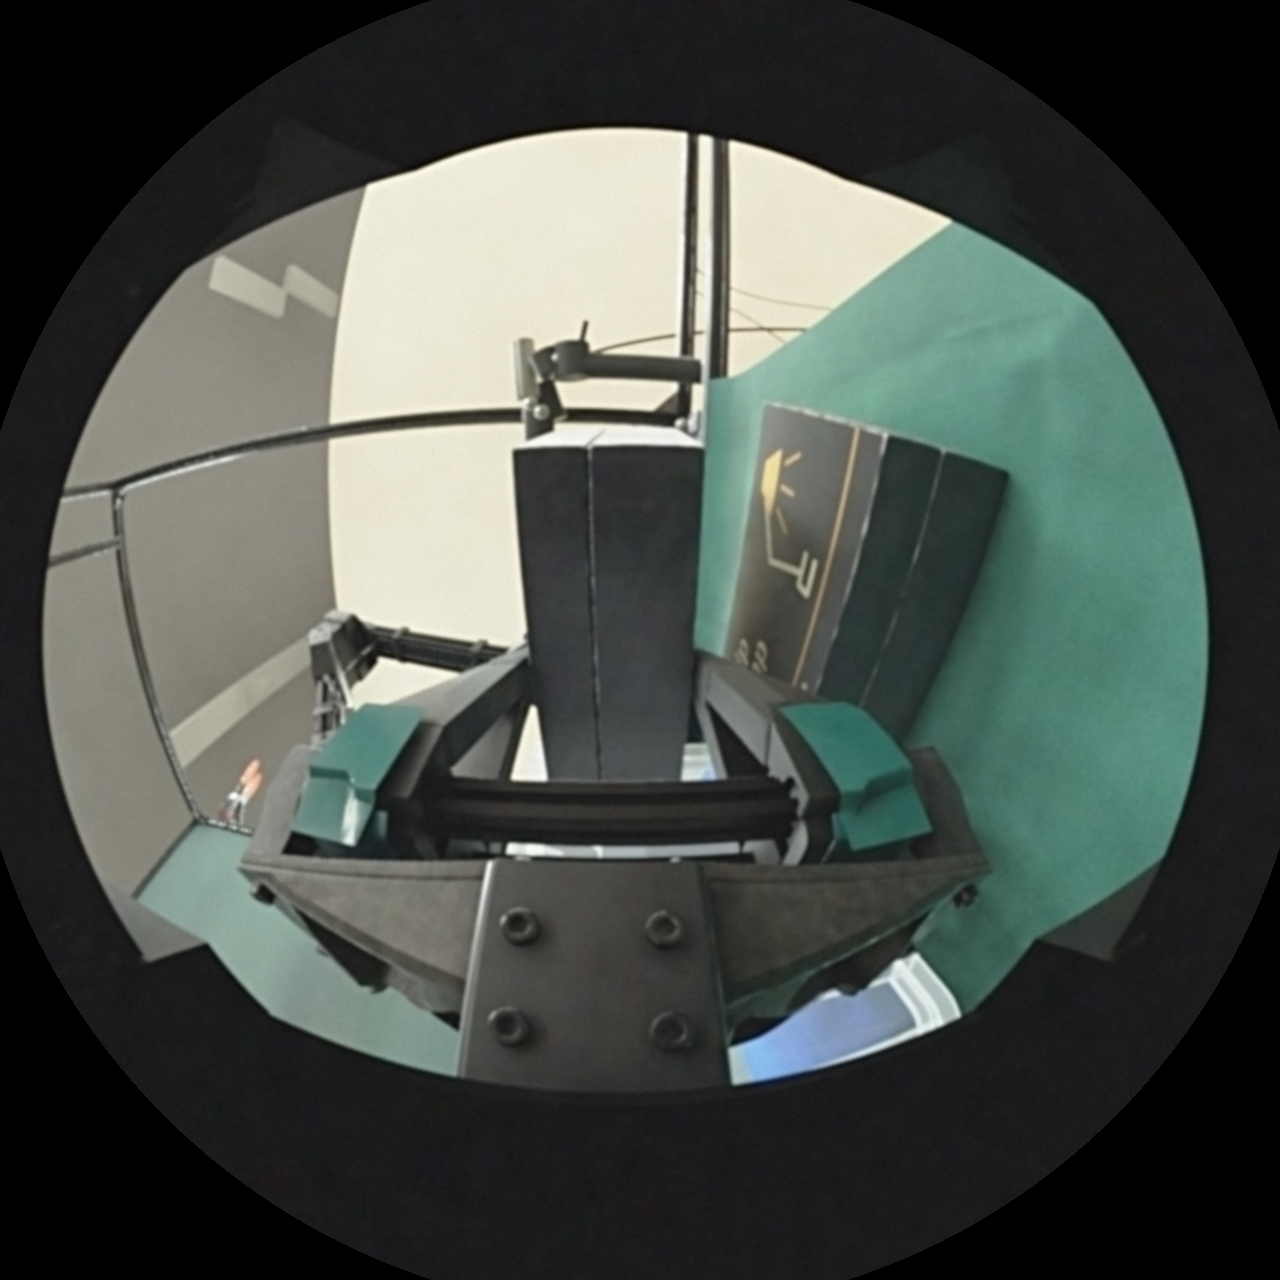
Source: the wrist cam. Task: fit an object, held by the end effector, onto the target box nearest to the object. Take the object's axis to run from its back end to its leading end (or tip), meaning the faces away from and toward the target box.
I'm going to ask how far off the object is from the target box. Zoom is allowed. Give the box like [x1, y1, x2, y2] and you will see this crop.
[230, 220, 970, 960]
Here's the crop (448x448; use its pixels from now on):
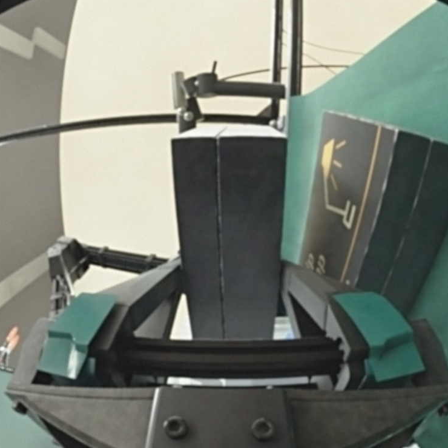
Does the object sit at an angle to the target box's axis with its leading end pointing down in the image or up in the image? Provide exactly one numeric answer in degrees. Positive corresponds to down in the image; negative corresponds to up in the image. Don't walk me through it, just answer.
-0.5
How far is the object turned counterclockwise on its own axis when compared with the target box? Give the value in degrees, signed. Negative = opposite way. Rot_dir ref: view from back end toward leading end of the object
3.7
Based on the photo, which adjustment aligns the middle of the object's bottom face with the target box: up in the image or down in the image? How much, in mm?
7 mm up
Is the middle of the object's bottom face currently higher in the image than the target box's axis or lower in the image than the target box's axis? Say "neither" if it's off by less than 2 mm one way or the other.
Lower
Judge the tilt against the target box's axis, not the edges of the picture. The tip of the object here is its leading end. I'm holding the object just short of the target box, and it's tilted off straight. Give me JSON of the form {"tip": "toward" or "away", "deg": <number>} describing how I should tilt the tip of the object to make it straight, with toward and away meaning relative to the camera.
{"tip": "away", "deg": 5.9}
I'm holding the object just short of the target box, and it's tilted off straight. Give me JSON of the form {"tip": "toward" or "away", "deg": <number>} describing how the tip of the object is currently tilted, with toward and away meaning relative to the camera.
{"tip": "toward", "deg": 5.9}
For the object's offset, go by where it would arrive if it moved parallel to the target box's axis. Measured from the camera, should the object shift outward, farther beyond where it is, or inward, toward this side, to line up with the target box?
Inward
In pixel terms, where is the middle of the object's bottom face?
(272, 239)
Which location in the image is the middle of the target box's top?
(328, 230)
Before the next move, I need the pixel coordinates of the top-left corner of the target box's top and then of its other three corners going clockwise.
(323, 109), (395, 128), (323, 359), (294, 278)
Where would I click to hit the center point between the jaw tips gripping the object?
(232, 262)
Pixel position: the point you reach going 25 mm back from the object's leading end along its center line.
(235, 239)
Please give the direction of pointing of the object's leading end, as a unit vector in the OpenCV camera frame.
[1.00, 0.01, 0.01]
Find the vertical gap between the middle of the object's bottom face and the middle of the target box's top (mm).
32
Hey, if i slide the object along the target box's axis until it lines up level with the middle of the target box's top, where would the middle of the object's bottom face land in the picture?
(317, 240)
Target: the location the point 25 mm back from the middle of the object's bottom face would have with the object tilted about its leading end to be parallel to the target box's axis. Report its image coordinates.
(235, 238)
